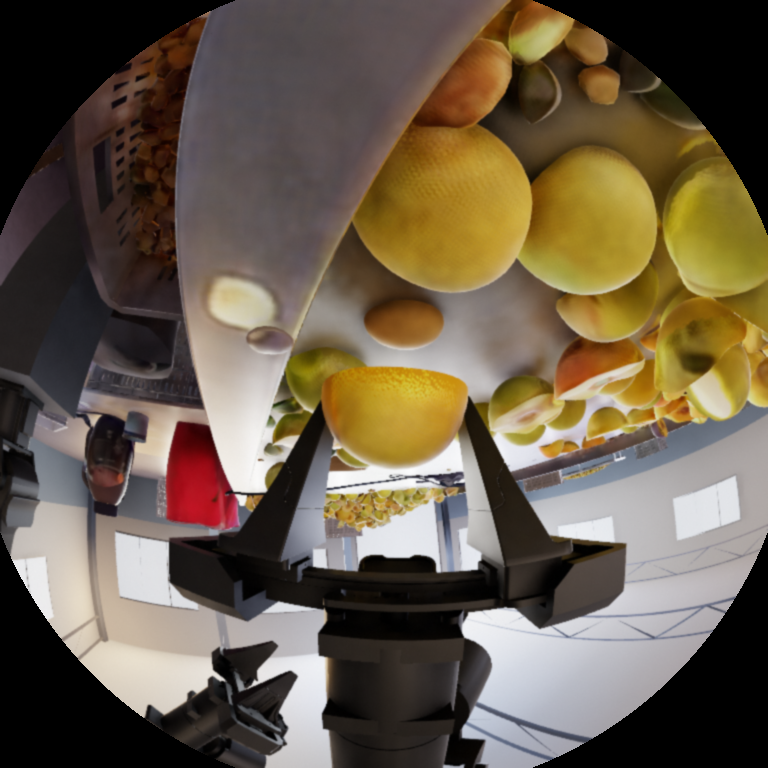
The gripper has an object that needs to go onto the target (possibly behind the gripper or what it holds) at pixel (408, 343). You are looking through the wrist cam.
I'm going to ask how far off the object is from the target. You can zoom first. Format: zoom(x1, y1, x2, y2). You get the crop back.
zoom(260, 310, 480, 530)
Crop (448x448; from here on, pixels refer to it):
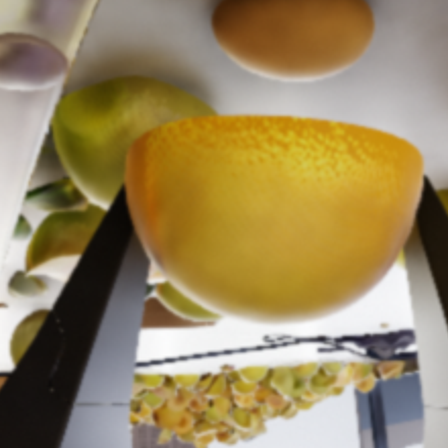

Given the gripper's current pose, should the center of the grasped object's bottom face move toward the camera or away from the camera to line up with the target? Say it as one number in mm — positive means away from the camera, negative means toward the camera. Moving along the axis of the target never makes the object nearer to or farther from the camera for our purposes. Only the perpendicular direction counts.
-9.0

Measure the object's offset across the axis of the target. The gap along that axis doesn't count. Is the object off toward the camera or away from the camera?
away from the camera

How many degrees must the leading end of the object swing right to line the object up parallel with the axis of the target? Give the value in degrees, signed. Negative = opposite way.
-7

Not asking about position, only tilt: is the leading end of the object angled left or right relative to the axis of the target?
Right

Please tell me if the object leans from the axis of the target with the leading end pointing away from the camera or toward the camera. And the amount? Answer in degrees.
0°

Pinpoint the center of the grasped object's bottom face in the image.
[276, 173]

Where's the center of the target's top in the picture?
[301, 68]

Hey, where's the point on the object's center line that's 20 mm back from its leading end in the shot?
[273, 262]

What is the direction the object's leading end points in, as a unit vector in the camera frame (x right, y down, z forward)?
[0.04, -0.91, 0.41]

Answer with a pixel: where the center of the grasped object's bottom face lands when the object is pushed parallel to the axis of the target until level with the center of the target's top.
[267, 93]

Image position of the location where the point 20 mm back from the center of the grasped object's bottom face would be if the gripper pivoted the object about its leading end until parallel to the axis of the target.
[285, 261]
